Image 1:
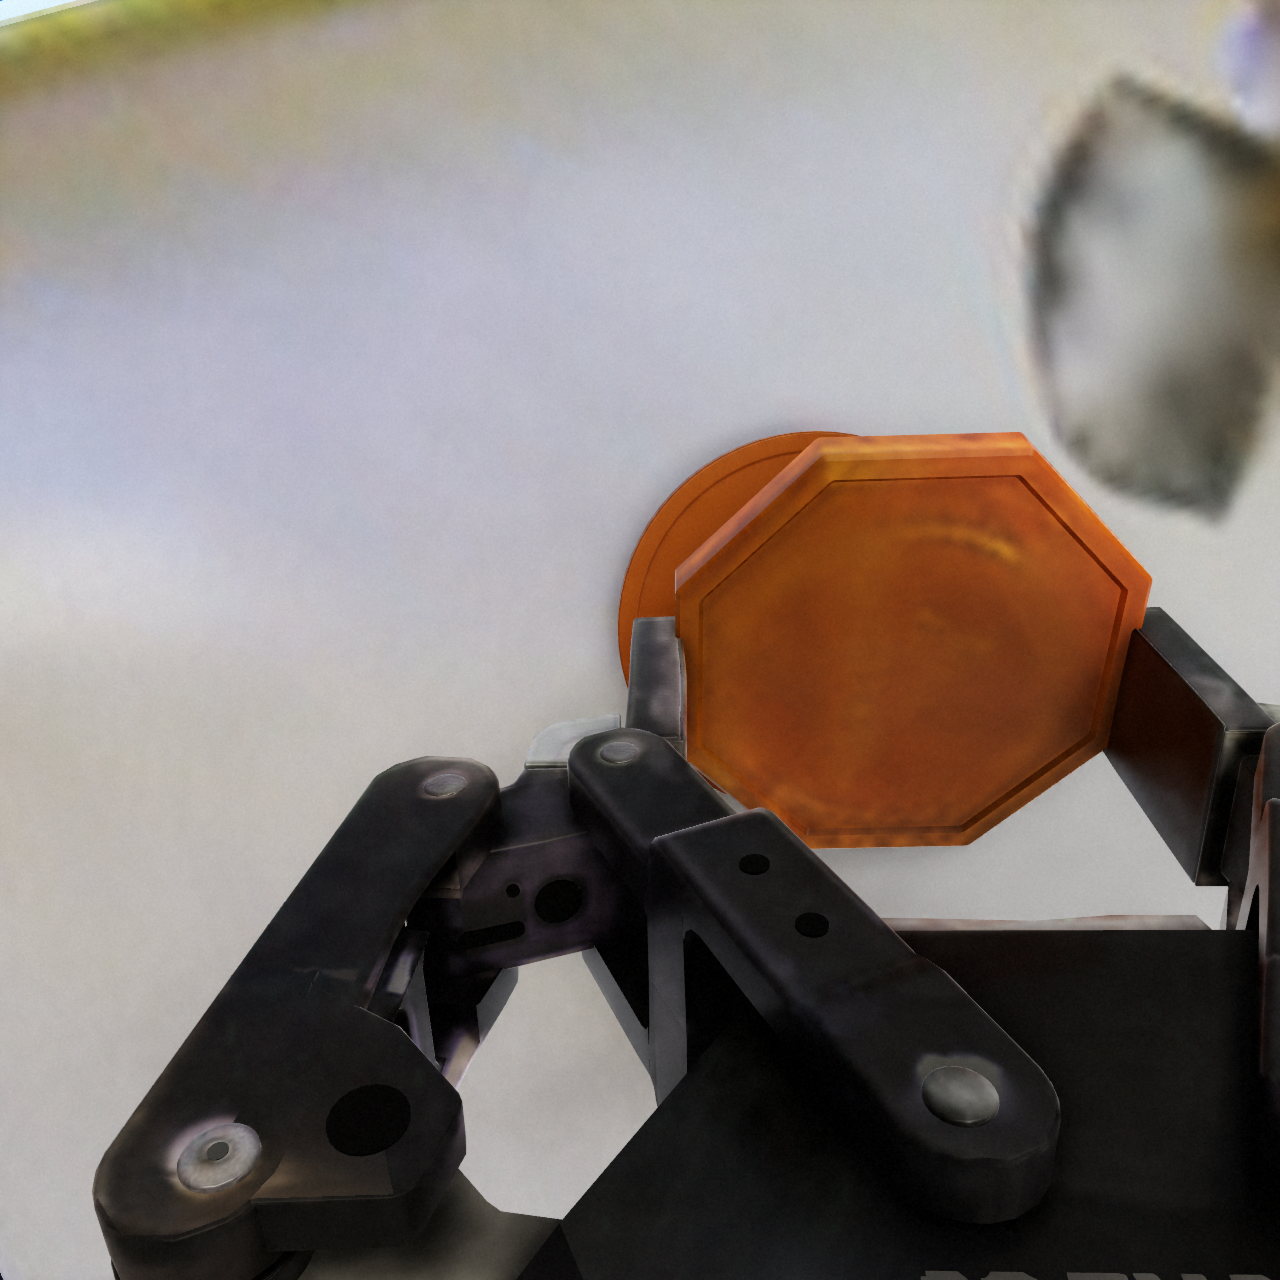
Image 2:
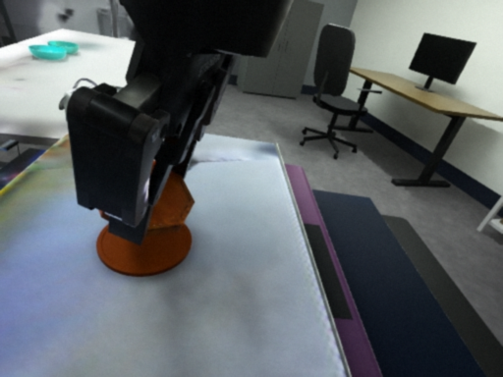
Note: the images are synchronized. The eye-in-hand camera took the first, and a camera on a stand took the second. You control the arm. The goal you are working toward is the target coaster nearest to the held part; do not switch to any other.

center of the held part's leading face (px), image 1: [894, 644]
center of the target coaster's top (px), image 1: [812, 628]
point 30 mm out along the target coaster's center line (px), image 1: [856, 667]
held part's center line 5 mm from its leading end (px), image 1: [900, 663]
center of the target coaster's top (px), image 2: [146, 238]
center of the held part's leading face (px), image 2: [144, 197]
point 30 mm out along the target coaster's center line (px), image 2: [147, 205]
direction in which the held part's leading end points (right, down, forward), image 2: [-0.47, 0.65, 0.59]
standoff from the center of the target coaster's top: 33.2 mm
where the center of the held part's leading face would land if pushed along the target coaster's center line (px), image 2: [144, 233]
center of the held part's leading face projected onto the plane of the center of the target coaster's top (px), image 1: [838, 604]

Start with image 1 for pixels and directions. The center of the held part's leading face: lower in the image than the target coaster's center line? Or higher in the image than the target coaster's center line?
higher

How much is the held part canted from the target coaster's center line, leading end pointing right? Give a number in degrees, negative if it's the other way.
+5

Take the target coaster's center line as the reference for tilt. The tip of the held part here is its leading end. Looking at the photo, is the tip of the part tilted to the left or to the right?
To the right.

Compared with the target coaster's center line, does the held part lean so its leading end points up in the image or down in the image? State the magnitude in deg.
19° up

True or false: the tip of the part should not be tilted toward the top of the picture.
True

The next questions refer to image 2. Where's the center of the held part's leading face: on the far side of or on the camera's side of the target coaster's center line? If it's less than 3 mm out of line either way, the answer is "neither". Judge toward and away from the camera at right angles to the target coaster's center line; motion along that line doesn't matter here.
far side

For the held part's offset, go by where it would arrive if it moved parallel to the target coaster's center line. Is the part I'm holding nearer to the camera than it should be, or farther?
It's farther than it should be.

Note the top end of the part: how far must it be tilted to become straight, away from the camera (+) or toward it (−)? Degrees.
14°

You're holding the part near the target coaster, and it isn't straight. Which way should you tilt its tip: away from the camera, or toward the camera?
toward
